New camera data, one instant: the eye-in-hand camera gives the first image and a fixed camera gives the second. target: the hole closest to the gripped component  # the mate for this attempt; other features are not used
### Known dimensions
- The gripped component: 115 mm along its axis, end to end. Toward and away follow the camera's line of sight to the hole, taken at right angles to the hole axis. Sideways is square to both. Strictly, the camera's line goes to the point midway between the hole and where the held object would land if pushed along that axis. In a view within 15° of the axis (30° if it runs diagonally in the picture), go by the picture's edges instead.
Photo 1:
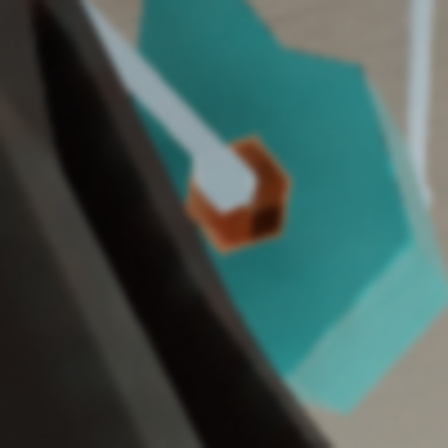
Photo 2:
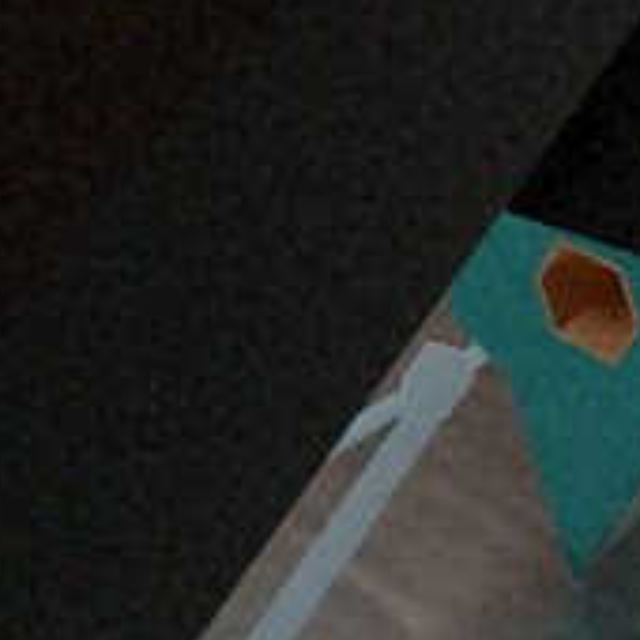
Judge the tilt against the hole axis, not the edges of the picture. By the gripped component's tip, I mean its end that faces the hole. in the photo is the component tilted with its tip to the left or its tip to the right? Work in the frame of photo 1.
right
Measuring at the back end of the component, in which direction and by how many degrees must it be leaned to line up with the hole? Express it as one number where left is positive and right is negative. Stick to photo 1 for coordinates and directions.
-12°
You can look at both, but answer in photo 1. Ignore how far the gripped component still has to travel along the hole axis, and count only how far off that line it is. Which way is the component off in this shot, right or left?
It's off to the right.
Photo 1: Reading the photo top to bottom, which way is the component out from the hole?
Toward the bottom
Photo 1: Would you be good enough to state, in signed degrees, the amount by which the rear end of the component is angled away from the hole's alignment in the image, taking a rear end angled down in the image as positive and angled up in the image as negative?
-13°
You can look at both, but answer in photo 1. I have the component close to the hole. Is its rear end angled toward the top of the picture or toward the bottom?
Top
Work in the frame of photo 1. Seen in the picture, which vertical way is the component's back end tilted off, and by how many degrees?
Up, 13°
